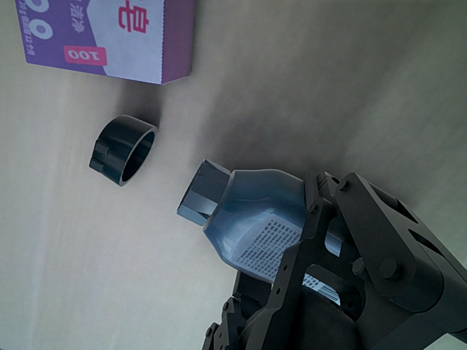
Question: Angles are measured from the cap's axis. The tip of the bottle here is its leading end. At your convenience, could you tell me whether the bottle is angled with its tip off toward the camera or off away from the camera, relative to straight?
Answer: Toward
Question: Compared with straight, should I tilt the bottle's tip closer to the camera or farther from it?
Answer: Farther from the camera.
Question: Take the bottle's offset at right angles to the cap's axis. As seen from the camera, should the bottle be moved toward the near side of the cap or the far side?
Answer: far
